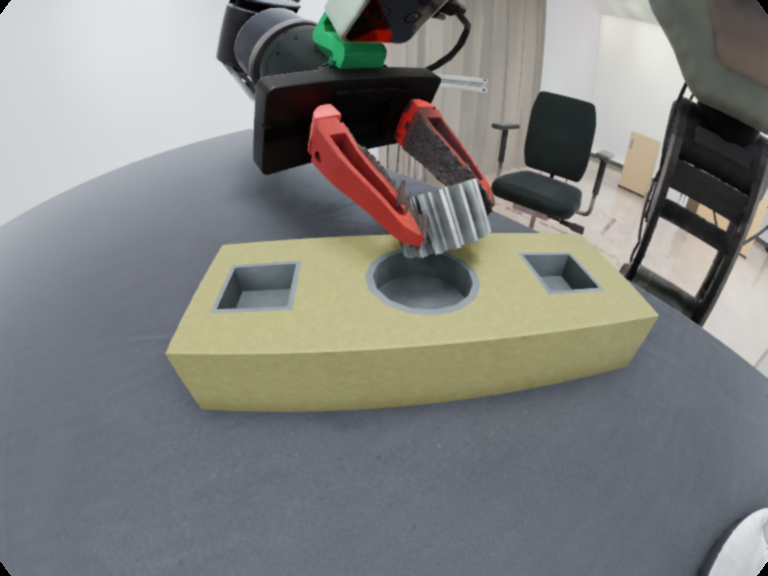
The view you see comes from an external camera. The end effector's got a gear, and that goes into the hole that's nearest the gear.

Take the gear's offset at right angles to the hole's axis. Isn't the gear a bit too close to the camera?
No
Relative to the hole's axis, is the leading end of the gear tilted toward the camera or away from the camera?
Toward
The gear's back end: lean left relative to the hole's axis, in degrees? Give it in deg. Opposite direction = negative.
23
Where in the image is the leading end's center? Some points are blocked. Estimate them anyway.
(447, 243)
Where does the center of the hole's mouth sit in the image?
(423, 276)
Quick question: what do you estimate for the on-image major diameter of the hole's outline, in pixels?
100 px
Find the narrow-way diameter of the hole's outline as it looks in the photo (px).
57 px
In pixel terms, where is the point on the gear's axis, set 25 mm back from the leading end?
(431, 191)
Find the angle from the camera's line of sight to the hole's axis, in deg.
55°
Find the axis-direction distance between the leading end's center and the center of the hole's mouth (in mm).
11.2 mm
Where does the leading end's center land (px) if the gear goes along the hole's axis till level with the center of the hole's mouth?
(444, 263)
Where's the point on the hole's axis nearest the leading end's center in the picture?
(425, 255)
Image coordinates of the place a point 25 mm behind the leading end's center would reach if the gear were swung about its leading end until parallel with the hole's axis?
(453, 192)
